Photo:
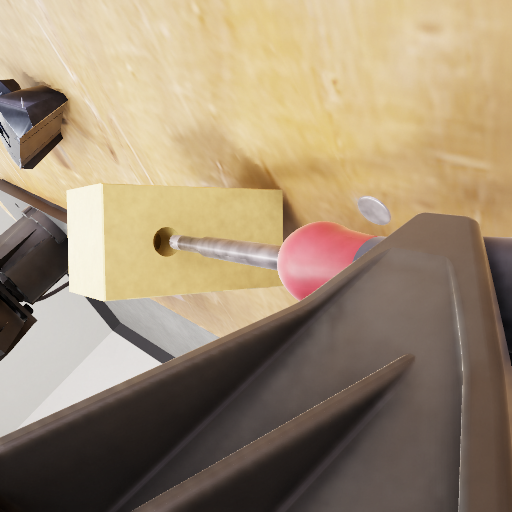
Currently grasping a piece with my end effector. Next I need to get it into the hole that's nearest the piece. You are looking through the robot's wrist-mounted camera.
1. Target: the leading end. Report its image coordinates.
[170, 240]
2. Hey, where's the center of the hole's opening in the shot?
[166, 241]
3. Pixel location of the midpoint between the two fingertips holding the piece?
[470, 257]
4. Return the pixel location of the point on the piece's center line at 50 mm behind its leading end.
[244, 252]
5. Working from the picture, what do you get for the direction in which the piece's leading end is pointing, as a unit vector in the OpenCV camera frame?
[-0.53, -0.08, 0.85]
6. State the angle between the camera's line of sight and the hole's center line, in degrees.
26°
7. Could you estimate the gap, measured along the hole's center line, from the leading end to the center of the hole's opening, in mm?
8.8 mm
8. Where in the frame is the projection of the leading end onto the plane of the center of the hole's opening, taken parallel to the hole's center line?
[159, 240]
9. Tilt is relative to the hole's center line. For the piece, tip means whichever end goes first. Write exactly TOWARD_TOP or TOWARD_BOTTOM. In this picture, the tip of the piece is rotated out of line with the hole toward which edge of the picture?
TOWARD_TOP
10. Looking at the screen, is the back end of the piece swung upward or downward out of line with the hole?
downward
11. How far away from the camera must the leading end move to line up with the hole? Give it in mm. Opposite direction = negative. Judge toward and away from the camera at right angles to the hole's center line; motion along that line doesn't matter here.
2.7
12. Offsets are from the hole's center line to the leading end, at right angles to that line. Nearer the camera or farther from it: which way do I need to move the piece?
Farther from it.
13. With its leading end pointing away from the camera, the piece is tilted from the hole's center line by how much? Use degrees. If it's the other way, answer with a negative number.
3
